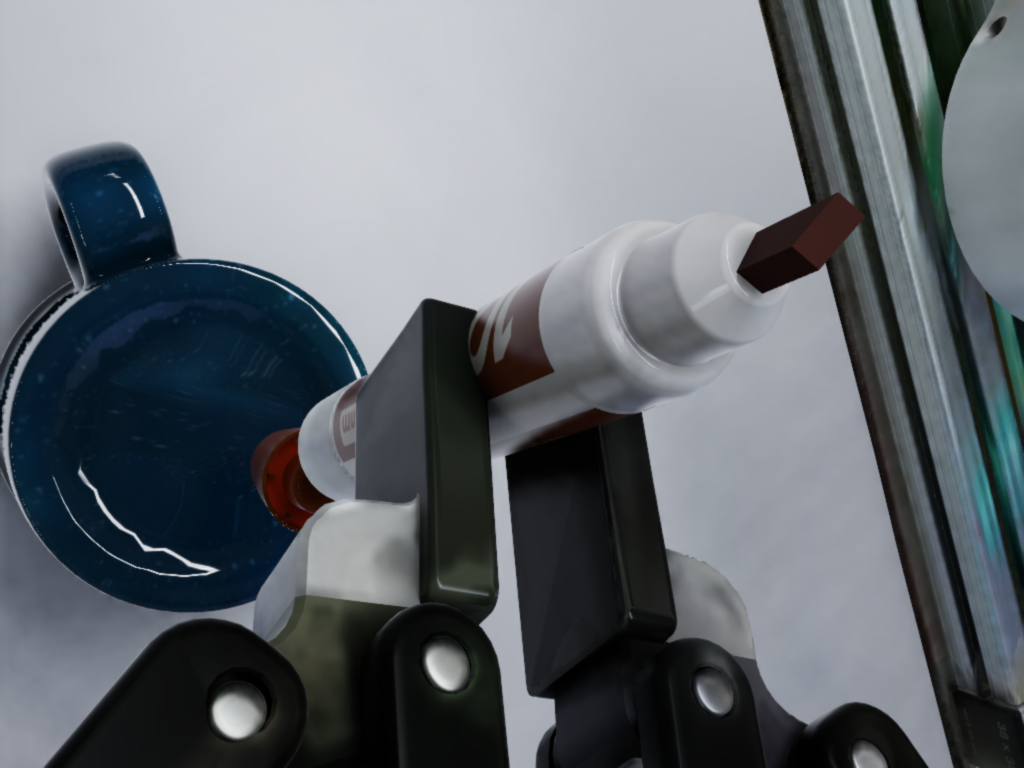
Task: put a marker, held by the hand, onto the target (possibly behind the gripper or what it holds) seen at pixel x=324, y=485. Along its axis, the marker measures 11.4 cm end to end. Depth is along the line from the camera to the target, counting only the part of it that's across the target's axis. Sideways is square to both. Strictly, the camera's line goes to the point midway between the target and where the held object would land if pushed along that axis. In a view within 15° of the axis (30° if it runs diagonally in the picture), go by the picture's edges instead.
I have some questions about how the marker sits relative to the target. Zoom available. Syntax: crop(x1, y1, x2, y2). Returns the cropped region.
crop(180, 300, 430, 550)
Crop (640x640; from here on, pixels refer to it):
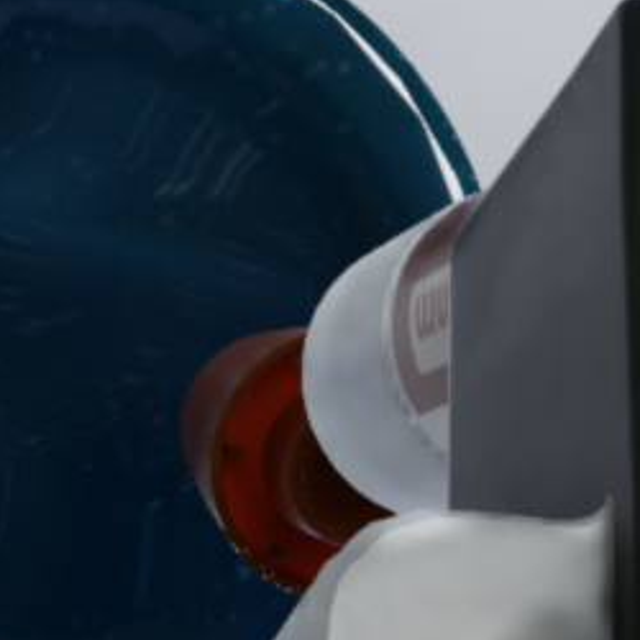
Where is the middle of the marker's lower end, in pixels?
(439, 379)
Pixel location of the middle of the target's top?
(370, 473)
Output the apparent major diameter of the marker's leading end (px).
287 px
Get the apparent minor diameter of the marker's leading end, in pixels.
269 px
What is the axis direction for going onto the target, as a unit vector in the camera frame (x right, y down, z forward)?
[-0.40, -0.04, 0.91]
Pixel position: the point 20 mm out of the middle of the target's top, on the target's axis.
(455, 514)
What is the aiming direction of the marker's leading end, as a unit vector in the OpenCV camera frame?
[-0.45, 0.20, 0.87]
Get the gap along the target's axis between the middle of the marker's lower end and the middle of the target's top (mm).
11 mm
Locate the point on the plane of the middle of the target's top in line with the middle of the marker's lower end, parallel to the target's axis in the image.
(394, 364)
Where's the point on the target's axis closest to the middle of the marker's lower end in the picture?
(414, 494)
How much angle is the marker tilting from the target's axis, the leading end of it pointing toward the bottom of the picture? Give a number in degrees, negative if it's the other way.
+14.0
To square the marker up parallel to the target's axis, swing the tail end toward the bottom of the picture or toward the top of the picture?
Down
